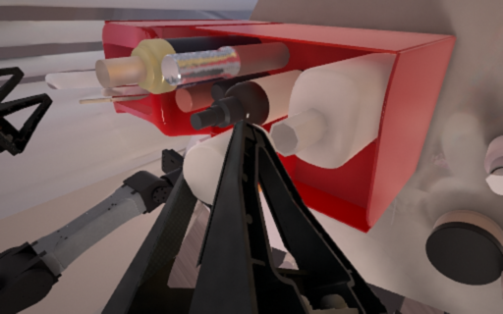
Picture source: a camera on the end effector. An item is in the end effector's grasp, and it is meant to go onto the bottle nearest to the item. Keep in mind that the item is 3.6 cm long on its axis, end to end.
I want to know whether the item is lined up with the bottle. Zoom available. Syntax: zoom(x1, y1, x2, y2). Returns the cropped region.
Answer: zoom(130, 60, 310, 240)
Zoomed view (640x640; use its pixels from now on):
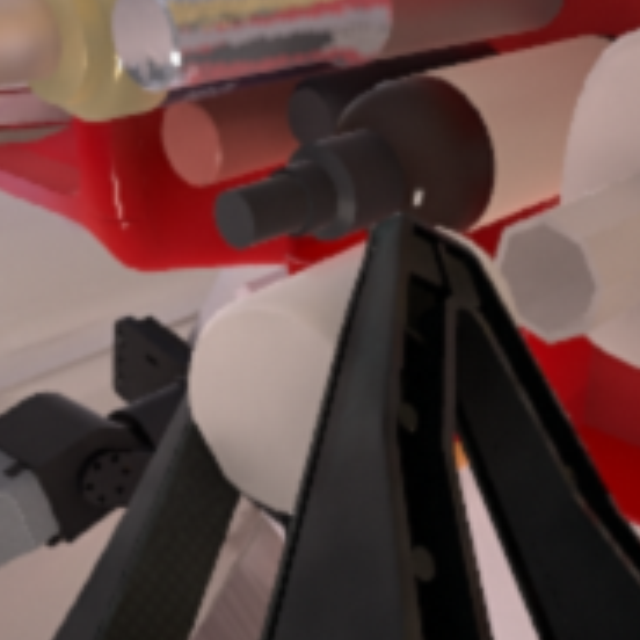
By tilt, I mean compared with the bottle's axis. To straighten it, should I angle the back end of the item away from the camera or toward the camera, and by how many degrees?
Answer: Away from the camera, 13 degrees
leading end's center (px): [429, 319]
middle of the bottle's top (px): [545, 279]
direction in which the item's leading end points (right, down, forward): [0.45, -0.30, 0.84]
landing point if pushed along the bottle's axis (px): [546, 262]
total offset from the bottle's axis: 2.7 mm
